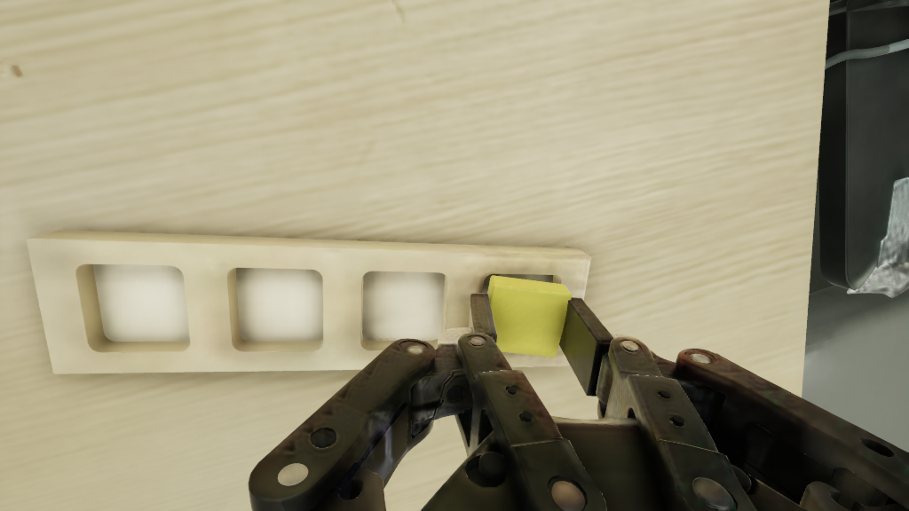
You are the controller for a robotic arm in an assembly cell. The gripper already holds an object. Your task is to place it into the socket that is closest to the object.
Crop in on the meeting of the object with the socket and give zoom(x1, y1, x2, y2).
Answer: zoom(400, 220, 590, 410)
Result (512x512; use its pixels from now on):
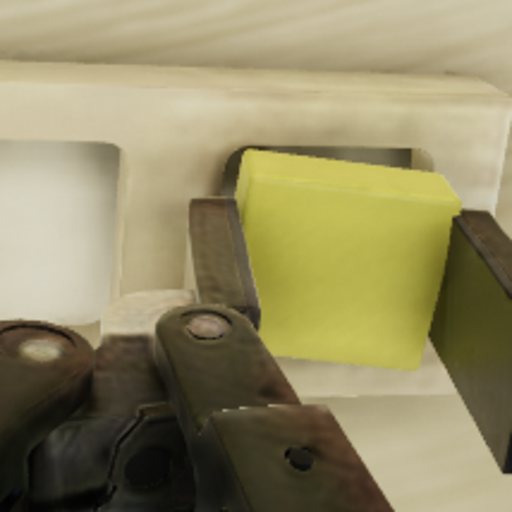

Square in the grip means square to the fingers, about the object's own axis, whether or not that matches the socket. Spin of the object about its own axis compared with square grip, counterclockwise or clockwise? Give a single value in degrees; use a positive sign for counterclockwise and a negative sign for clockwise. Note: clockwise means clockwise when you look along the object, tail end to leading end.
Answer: -6

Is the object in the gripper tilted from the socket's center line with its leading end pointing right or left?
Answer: Right

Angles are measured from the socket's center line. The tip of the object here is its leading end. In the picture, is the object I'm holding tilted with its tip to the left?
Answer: No

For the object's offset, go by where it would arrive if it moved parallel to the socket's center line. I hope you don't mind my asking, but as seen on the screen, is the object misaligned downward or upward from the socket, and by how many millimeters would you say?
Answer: Upward, 3.6 mm

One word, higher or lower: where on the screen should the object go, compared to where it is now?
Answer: lower

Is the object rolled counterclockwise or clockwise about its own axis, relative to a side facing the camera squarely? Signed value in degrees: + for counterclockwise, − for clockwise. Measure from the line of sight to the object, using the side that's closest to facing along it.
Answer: -31

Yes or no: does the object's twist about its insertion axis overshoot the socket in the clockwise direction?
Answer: Yes

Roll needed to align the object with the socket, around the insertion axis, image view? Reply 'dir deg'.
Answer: ccw 4
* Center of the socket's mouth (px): [320, 250]
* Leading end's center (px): [325, 244]
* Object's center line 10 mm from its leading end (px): [337, 275]
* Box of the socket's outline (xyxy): [205, 143, 438, 350]
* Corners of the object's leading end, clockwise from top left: [242, 146], [444, 171], [402, 337], [211, 314]
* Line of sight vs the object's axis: 29°
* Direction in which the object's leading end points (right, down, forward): [-0.03, -0.32, 0.95]

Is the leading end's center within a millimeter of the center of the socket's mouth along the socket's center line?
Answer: No
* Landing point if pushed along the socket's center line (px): [314, 230]
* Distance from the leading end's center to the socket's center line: 3.9 mm
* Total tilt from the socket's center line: 8°
